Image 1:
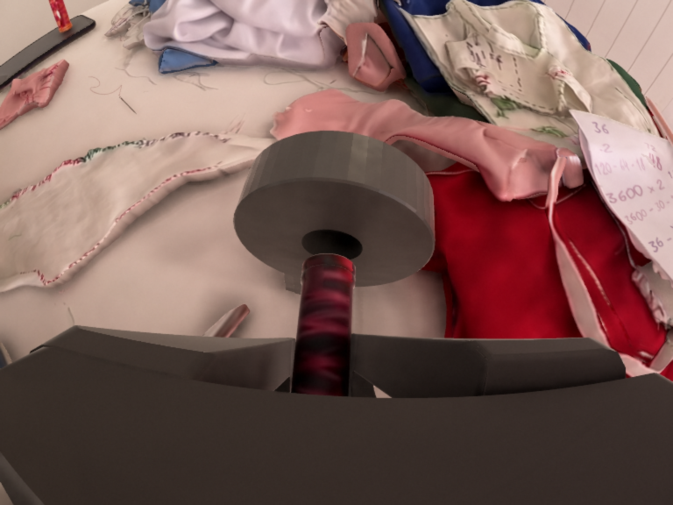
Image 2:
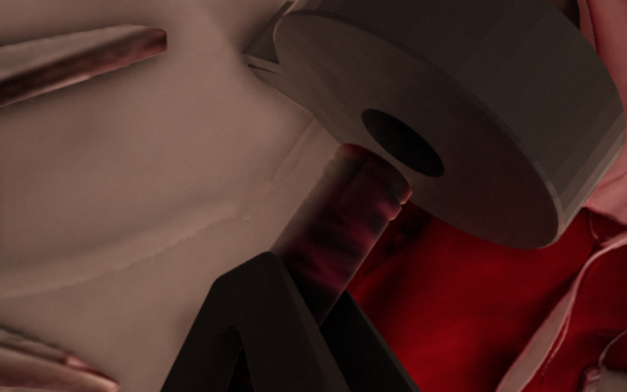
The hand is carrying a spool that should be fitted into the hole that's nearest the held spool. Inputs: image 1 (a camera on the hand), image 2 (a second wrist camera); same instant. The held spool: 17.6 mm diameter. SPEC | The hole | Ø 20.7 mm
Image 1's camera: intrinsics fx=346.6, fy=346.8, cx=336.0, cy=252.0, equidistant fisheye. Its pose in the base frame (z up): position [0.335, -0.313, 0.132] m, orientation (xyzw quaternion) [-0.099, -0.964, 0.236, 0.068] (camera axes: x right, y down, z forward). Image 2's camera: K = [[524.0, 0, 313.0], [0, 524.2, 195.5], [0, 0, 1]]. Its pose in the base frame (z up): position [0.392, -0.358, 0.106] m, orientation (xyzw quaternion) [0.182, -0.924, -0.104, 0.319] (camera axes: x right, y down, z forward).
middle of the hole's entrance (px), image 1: [331, 246]
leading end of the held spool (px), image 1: [329, 265]
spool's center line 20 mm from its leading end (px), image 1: [325, 322]
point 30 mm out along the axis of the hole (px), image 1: [318, 332]
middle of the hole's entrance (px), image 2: [401, 144]
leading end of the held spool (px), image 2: [377, 165]
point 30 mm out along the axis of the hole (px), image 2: [308, 259]
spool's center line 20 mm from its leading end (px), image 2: [322, 247]
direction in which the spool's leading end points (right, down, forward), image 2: [0.57, -0.81, 0.14]
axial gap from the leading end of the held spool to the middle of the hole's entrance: 6 mm
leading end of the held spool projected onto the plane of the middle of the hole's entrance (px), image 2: [396, 142]
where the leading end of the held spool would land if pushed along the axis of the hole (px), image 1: [331, 248]
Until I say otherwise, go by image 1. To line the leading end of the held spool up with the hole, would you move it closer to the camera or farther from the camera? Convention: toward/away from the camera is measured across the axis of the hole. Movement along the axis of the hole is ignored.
closer
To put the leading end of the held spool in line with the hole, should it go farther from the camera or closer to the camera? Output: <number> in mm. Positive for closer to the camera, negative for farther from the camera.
2
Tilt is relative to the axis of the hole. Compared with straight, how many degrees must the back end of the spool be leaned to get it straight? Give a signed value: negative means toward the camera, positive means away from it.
+3°
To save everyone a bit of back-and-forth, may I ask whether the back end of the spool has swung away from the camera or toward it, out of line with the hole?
Toward
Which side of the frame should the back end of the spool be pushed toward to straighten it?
Left
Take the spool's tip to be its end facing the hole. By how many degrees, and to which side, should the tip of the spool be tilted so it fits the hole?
4° to the right
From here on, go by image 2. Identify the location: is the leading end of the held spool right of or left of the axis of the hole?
left
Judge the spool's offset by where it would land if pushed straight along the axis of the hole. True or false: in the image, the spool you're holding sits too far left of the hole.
True
